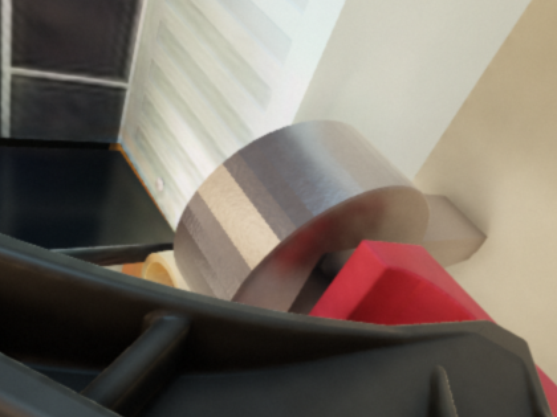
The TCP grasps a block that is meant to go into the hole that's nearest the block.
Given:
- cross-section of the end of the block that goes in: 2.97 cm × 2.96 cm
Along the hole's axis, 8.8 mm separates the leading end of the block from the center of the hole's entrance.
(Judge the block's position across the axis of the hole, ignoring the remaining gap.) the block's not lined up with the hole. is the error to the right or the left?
to the right
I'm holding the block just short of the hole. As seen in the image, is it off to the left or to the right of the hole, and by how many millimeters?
To the right, 6.9 mm
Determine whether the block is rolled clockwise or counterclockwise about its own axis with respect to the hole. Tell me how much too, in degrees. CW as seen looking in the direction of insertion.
clockwise, 8.8 degrees
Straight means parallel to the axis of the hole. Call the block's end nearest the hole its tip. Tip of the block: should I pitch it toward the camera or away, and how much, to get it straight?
Toward, 3.8°
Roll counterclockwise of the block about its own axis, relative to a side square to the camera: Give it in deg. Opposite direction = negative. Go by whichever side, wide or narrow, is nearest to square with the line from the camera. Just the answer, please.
28.5
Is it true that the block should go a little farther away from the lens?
Yes
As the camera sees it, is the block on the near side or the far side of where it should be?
the near side
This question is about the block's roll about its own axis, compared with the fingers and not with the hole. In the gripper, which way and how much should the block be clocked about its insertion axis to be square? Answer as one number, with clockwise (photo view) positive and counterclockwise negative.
-10.6°
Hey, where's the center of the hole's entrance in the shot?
[336, 282]
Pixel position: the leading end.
[364, 280]
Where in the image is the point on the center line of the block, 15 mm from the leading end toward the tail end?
[396, 318]
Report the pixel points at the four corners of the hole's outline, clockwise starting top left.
[322, 253], [390, 242], [347, 303], [280, 323]
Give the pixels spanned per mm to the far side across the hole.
1.3
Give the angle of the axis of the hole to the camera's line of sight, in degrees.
66.6 degrees
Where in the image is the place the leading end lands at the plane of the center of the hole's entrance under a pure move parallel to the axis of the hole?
[347, 258]
